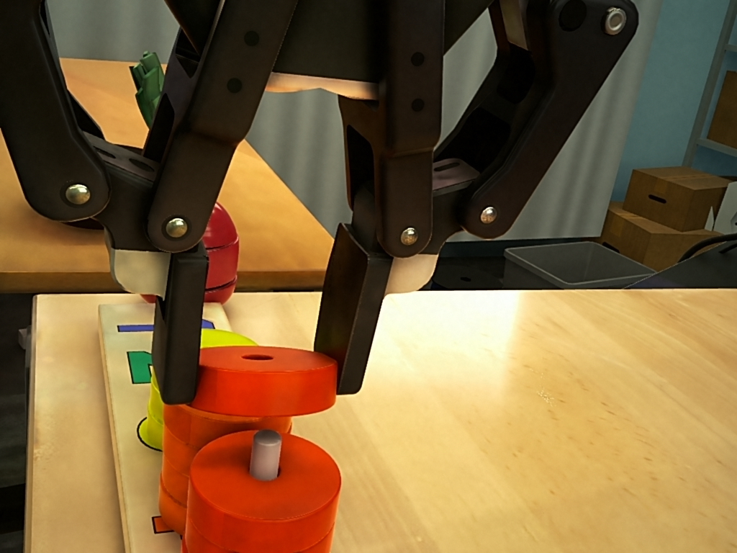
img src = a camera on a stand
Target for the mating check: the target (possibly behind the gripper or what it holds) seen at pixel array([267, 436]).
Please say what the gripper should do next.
Tilt the held object's rear end 4° right and 19° toward the camera, pivoting on its lower end. Shift the held object 3.2 mm right and 2.5 mm toward the camera. Then slide it straight on.
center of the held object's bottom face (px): (258, 399)
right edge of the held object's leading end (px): (335, 402)
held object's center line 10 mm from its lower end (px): (260, 358)
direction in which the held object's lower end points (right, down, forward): [-0.06, 1.00, 0.06]
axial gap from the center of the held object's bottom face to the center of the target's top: 8.2 mm
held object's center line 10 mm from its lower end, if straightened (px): (262, 362)
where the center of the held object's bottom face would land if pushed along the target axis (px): (255, 429)
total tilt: 19°
